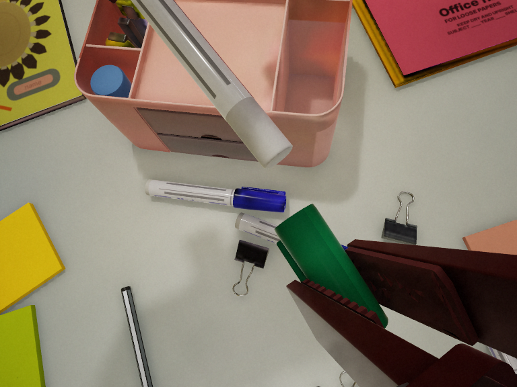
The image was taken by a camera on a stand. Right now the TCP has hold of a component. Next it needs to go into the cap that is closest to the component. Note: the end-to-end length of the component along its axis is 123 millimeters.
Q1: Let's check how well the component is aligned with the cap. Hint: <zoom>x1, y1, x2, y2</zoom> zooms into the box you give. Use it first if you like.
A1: <zoom>150, 50, 370, 270</zoom>
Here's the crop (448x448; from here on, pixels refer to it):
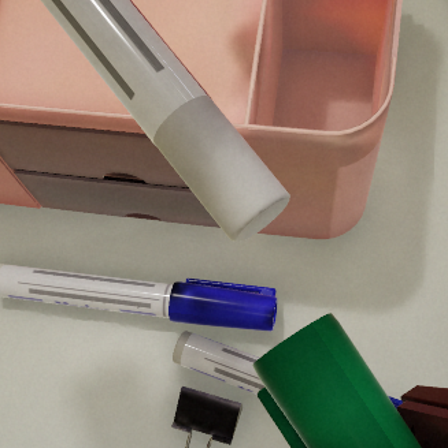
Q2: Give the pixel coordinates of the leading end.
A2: [262, 220]
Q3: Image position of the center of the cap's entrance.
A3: [291, 339]
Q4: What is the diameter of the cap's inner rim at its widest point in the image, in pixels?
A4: 86 px
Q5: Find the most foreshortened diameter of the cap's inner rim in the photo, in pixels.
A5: 7 px
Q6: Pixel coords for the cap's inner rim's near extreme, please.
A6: [288, 337]
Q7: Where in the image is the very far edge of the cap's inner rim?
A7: [294, 341]
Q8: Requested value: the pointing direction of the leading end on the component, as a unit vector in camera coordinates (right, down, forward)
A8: [0.60, 0.78, -0.17]
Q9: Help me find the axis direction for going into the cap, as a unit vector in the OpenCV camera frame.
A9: [0.54, 0.82, -0.18]
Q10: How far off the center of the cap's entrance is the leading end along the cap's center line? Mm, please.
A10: 21 mm
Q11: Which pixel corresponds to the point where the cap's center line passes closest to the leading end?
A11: [222, 237]
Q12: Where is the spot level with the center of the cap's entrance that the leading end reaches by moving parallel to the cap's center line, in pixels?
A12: [329, 317]
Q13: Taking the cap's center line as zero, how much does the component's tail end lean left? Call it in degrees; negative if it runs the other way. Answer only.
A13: 4
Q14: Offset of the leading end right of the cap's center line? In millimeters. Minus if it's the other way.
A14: 7
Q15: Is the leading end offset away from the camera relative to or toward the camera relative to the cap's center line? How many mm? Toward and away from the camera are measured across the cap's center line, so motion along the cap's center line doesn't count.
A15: Hard to tell from this view: probably between 5 mm away and 17 mm away. I'd look again from closer, or from another side.
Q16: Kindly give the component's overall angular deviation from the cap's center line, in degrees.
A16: 4°
